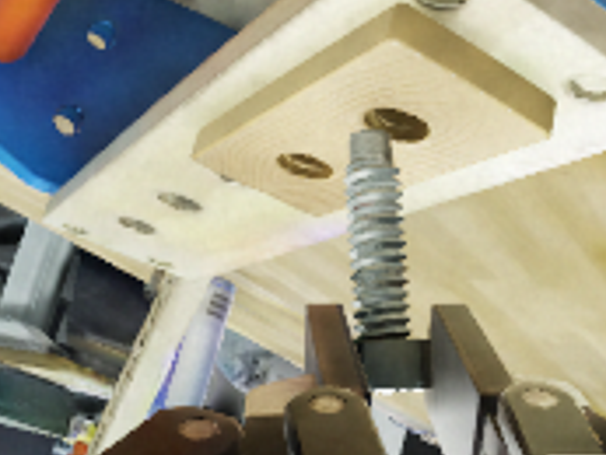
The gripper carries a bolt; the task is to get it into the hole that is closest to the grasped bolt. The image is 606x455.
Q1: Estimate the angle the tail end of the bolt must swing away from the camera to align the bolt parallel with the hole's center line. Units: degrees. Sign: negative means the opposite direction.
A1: -8
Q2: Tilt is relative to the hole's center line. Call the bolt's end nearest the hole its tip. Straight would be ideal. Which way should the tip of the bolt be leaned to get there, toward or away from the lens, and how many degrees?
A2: Away from the lens, 8°
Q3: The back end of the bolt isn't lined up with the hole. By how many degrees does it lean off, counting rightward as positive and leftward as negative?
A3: +18°
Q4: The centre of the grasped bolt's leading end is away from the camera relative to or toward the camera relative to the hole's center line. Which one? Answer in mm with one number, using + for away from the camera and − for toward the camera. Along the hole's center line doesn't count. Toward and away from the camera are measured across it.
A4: -0.9
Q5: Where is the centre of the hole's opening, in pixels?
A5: [396, 126]
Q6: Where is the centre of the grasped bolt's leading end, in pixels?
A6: [368, 134]
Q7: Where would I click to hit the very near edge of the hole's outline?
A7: [400, 110]
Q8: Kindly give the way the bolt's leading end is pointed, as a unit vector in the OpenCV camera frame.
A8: [-0.04, -0.99, 0.10]
